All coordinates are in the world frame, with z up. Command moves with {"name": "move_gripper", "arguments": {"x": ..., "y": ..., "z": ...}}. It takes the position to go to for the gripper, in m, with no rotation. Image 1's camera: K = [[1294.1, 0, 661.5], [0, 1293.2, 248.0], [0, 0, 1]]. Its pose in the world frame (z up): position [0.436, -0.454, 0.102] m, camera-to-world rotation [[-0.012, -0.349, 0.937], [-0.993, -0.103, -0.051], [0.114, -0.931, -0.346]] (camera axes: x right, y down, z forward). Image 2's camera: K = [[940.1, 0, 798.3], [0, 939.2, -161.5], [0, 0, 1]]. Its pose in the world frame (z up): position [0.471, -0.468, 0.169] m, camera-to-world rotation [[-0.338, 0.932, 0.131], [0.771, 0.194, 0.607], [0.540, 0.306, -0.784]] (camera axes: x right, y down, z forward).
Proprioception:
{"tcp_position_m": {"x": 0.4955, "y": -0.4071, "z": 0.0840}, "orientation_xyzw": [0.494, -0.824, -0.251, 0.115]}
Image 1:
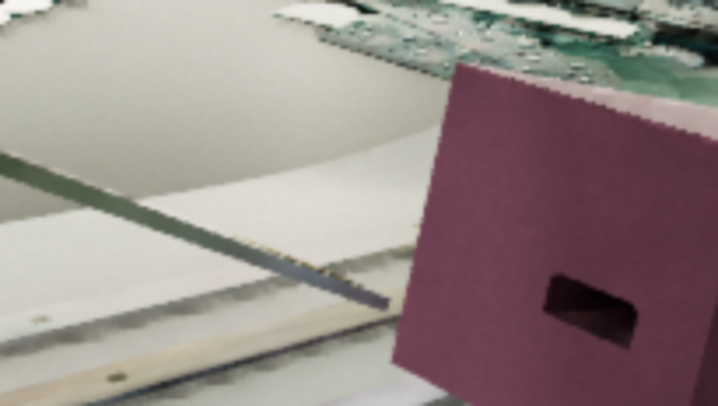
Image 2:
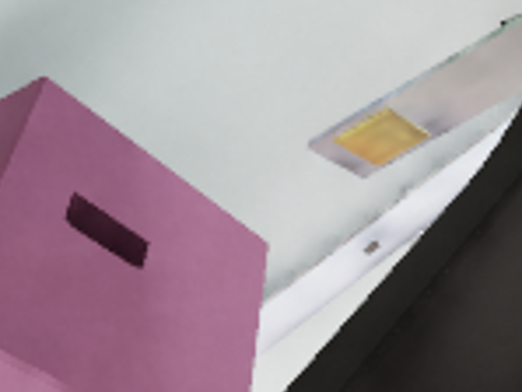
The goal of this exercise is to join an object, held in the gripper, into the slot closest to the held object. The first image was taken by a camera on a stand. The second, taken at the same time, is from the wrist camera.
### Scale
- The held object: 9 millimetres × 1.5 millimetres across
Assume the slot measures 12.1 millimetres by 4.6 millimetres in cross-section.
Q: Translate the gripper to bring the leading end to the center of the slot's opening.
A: {"name": "move_gripper", "arguments": {"x": 0.5083, "y": -0.4288, "z": 0.0789}}
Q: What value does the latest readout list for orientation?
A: [0.494, -0.824, -0.251, 0.115]
